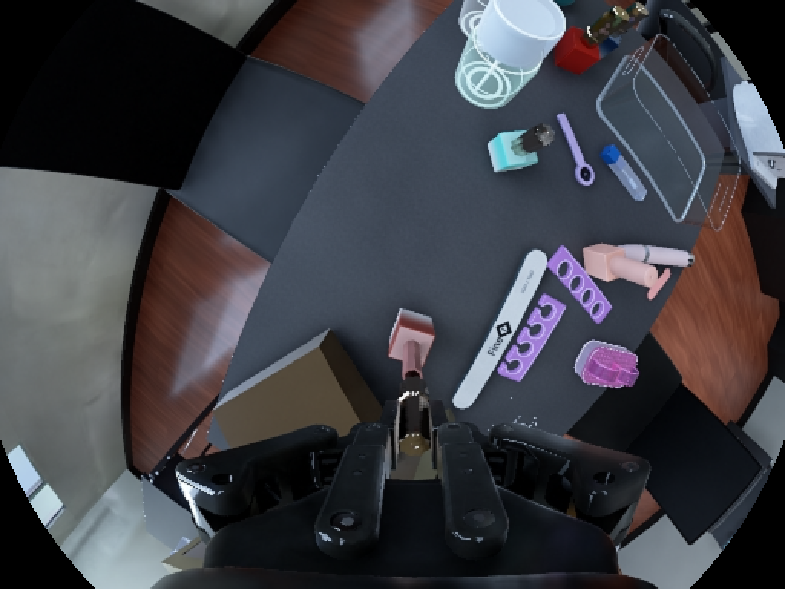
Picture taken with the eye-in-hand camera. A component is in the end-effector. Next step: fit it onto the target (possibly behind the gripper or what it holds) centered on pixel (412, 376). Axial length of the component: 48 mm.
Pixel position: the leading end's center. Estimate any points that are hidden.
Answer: (413, 387)
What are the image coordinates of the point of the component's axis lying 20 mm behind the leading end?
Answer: (414, 408)
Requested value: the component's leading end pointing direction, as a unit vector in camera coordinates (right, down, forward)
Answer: [0.05, -0.29, 0.96]
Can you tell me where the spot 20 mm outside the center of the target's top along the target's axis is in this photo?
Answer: (412, 394)
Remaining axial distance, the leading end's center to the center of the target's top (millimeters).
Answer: 17 mm
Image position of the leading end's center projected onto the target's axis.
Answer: (412, 391)
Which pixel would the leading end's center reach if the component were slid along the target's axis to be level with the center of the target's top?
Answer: (413, 373)
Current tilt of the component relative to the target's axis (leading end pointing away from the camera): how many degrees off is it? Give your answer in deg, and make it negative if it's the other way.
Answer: -1
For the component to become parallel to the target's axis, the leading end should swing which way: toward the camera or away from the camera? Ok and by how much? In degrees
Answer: 1° away
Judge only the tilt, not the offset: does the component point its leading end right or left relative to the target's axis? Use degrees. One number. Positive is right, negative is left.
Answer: 0
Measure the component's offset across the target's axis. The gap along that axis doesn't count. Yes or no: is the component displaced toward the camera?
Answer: Yes
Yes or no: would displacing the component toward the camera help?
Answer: No
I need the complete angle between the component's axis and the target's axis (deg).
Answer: 1
